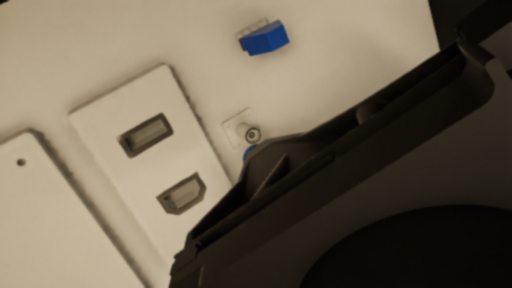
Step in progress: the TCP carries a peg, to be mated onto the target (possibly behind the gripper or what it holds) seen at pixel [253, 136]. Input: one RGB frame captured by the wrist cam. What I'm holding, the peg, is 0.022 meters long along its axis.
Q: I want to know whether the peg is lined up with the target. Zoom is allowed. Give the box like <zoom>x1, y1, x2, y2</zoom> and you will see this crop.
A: <zoom>220, 90, 320, 190</zoom>
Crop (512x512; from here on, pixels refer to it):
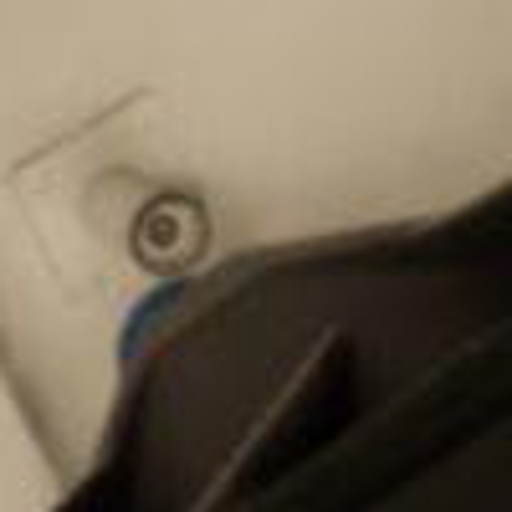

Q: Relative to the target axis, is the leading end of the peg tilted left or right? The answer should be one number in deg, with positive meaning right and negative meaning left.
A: 5

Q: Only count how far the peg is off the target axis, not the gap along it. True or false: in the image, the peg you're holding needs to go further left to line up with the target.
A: False

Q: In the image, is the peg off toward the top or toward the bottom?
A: Bottom

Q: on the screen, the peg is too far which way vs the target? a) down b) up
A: a

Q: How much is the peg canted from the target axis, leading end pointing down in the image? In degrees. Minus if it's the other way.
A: 1
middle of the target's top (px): [171, 235]
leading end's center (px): [189, 350]
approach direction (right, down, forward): [-0.39, -0.24, 0.89]
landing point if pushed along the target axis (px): [135, 313]
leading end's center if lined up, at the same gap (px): [228, 268]
